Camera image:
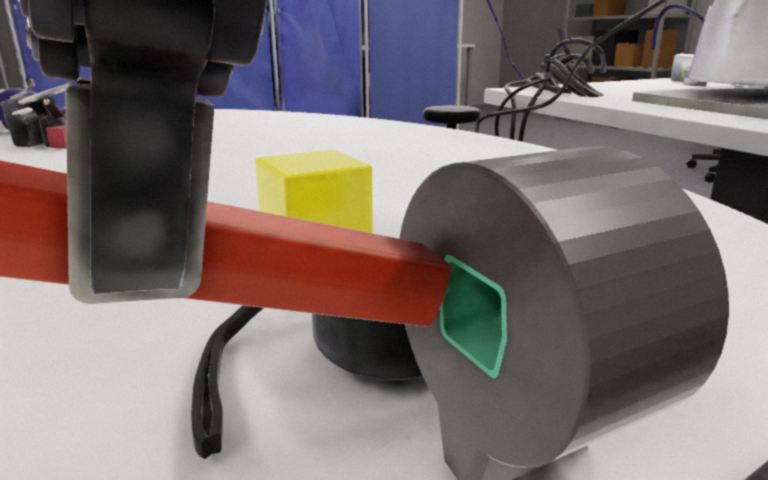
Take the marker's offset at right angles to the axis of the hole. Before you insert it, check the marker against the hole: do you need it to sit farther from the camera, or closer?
Closer
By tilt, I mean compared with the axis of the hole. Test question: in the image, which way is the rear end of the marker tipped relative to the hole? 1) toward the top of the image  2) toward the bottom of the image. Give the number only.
1
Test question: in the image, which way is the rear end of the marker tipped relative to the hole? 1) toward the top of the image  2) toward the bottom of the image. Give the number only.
1
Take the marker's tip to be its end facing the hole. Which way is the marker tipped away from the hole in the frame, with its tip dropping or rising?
dropping
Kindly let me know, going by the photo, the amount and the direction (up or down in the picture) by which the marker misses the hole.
Up, 10 mm
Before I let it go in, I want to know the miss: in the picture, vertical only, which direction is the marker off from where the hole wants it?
Up
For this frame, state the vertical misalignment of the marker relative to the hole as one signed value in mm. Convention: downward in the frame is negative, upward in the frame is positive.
+10 mm
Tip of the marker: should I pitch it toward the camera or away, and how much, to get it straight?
Toward, 7°
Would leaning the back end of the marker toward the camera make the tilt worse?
Yes
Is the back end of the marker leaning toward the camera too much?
Yes
